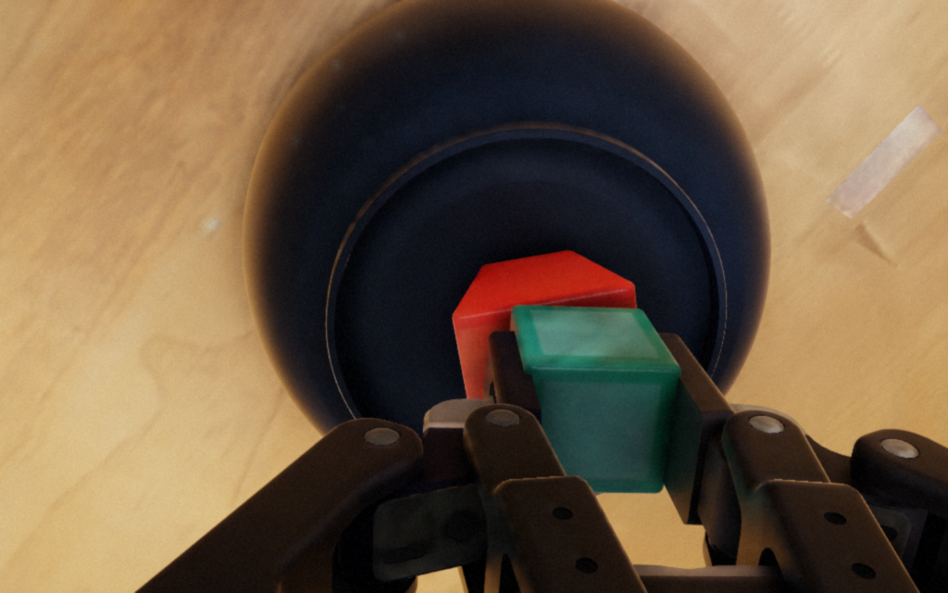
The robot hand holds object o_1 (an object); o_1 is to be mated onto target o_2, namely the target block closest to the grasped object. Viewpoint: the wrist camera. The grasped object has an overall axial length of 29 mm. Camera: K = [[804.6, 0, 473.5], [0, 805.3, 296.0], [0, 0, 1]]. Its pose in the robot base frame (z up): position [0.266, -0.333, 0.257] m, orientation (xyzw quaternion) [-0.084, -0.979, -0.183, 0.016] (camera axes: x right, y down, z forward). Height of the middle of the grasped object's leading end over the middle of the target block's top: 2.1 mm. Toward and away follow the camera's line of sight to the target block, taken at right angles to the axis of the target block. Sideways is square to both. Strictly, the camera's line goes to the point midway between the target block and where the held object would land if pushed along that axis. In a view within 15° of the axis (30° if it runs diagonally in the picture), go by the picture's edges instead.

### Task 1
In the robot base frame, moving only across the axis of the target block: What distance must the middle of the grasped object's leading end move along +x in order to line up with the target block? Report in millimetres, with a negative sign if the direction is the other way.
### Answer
4.0
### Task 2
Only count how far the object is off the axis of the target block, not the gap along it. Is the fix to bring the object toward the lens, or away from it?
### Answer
Away from the lens, 3.1 mm.
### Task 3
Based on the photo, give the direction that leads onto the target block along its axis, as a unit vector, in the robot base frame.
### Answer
[0.00, 0.00, -1.00]
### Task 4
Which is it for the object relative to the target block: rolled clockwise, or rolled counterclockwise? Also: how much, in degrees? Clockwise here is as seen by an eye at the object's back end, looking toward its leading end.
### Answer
clockwise, 12°
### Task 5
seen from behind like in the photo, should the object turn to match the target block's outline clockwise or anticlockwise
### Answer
anticlockwise
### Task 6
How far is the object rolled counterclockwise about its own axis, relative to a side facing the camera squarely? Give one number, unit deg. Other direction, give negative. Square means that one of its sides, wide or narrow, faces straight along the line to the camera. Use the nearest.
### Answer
-24
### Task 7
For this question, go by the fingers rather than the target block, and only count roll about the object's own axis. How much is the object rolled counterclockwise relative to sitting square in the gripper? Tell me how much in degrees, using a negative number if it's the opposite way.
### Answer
1
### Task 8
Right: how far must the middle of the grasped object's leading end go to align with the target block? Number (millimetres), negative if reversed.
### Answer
-4.7
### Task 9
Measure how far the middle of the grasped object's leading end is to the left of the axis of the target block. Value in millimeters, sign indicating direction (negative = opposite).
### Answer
-4.7
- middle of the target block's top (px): [554, 378]
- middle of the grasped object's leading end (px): [572, 363]
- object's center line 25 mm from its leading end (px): [593, 420]
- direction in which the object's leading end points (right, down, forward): [-0.05, -0.35, 0.93]
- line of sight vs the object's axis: 27°
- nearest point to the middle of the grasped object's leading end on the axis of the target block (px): [556, 382]
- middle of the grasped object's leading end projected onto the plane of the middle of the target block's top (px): [570, 359]
